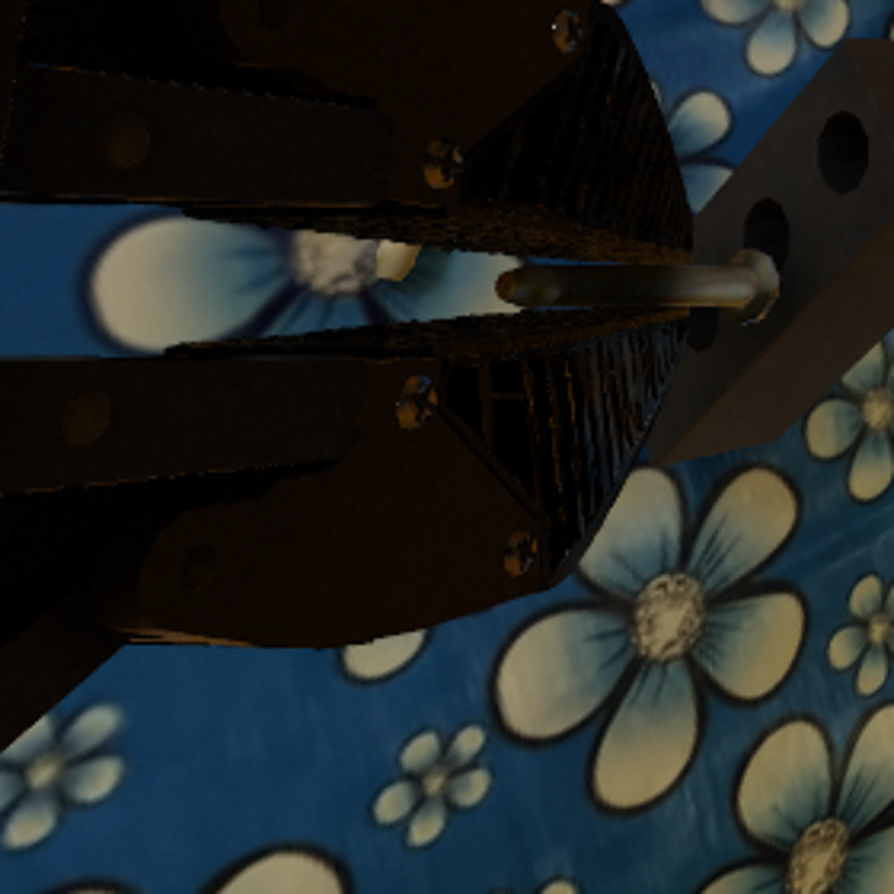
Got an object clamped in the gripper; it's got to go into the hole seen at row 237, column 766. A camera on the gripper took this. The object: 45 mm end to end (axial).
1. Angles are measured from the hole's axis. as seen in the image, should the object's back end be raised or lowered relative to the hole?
it should be lowered.
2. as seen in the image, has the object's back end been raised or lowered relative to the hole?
it's been raised.
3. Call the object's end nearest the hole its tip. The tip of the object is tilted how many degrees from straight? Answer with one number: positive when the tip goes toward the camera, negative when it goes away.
-14°
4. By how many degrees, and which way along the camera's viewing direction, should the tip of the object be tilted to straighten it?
14° toward the camera
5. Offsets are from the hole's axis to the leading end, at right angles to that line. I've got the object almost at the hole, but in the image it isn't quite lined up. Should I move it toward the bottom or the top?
top
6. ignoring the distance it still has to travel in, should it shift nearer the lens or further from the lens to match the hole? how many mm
further from the lens, 7 mm
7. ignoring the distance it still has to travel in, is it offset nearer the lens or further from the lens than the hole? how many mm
nearer the lens, 7 mm
